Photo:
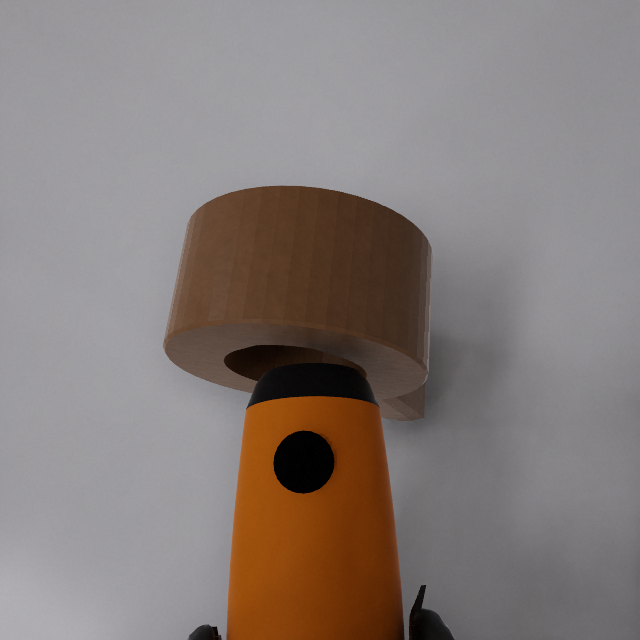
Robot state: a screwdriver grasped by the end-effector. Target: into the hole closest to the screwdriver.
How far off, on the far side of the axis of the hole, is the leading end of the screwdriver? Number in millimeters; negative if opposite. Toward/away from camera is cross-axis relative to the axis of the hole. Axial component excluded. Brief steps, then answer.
Leading end at (312, 375), hole at (295, 370)
Gap along the axis ≈ 4.4 mm
Pushed straight in, it lands at (314, 351)
Its miss has a component of 20.9 px towards the camera
Scale that way ≈ 1.59 px/mm
Offset = 20.9 / 1.59 = 13.1 mm
Answer: -13.1
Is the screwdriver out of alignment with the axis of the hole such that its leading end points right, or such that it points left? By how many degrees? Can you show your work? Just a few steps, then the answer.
Leading end at (312, 375)
30 mm back along its center line: (314, 565)
If it were straight, that would be at (292, 564)
The difference has a component of 22.5 px right
At about 6.54 px/mm, that's 22.5 / 6.54 = 3.4 mm
Its rear end leans asin(3.4 / 30) = 7° that way, so its leading end points left
Answer: left, 7 degrees
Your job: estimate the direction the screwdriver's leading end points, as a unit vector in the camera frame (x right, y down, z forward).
[-0.02, -0.93, 0.36]
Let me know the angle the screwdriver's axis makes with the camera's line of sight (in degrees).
74 degrees
